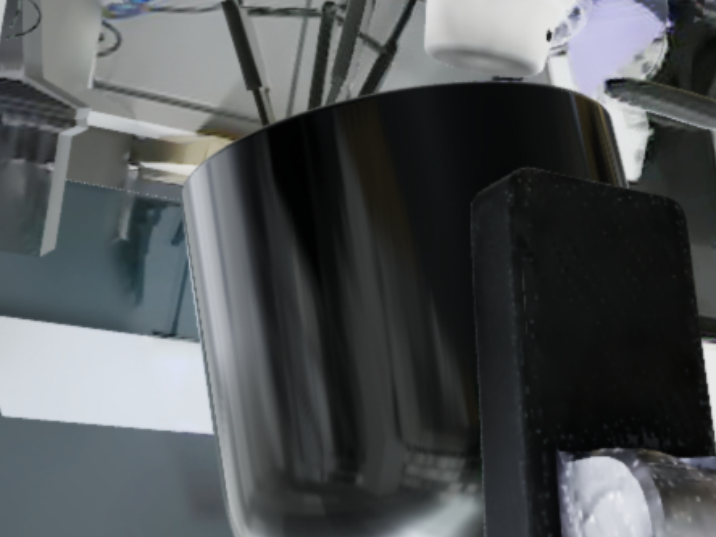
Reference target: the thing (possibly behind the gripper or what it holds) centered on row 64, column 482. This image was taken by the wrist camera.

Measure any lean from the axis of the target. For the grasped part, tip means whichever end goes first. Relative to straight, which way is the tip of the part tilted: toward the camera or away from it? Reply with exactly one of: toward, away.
away

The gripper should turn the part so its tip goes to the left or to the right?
So the tip goes to the right.

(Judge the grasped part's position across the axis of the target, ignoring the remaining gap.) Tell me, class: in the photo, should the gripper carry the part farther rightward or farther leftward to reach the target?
It should carry it farther rightward.

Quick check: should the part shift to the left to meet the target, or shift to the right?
It should shift to the right.

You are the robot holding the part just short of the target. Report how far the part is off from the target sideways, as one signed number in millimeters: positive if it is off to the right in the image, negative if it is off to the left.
-7.4 mm
